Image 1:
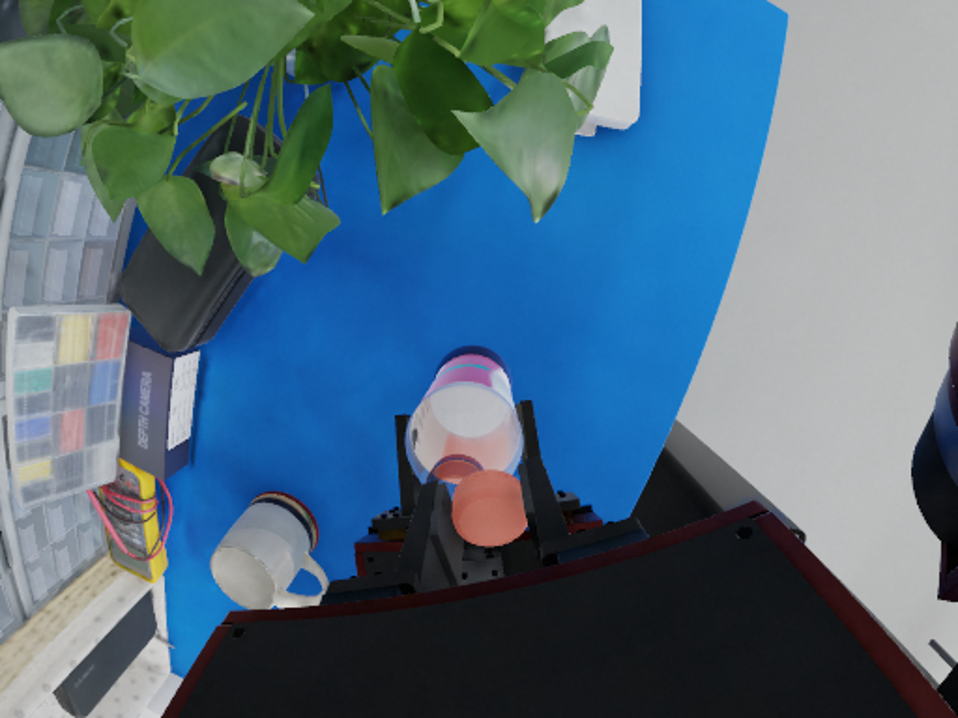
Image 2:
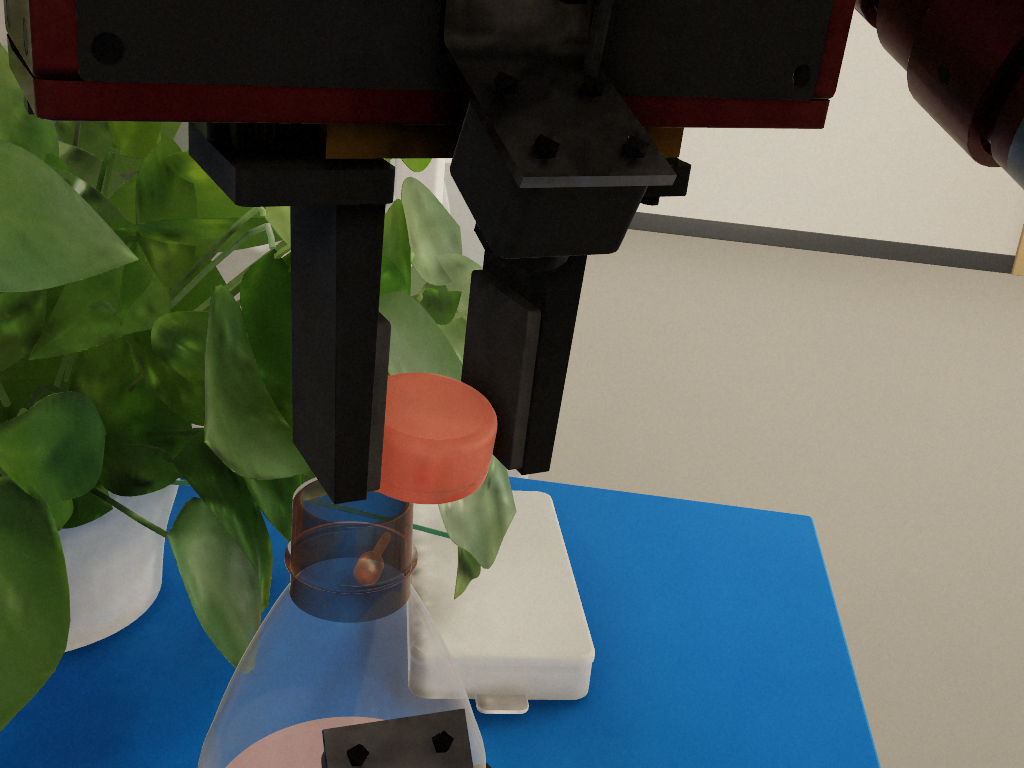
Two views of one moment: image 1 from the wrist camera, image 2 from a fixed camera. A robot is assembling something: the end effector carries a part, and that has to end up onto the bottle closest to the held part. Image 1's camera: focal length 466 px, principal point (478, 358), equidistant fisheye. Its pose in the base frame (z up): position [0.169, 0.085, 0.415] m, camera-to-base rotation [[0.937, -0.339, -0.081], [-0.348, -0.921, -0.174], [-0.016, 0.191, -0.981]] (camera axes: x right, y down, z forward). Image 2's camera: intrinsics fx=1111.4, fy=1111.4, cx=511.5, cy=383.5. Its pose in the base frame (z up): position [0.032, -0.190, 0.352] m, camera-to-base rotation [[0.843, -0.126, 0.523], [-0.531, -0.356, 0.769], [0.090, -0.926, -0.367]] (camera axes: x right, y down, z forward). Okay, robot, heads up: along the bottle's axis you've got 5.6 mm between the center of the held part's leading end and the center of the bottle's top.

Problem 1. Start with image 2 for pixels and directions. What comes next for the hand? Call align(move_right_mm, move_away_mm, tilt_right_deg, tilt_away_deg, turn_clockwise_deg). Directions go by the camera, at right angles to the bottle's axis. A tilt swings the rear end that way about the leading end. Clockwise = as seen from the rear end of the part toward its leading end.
align(-13.6, -7.0, -4, 10, 0)
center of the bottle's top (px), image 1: (455, 502)
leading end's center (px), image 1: (489, 497)
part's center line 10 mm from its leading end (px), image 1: (490, 513)
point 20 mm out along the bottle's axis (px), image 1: (451, 526)
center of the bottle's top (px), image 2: (353, 498)
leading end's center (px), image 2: (419, 462)
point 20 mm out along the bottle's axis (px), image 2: (357, 411)
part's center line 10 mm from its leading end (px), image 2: (425, 424)
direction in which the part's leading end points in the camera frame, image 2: [-0.17, 0.84, 0.52]
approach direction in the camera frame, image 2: [-0.09, 0.93, 0.37]
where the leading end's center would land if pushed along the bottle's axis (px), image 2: (418, 485)
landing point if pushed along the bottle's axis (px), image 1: (489, 491)

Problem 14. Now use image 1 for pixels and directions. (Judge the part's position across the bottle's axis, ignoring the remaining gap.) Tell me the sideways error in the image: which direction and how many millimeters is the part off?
Right, 14.1 mm

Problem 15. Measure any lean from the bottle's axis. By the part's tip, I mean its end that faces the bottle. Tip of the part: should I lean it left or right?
Right.

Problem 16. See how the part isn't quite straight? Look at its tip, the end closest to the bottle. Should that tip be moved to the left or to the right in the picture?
Right
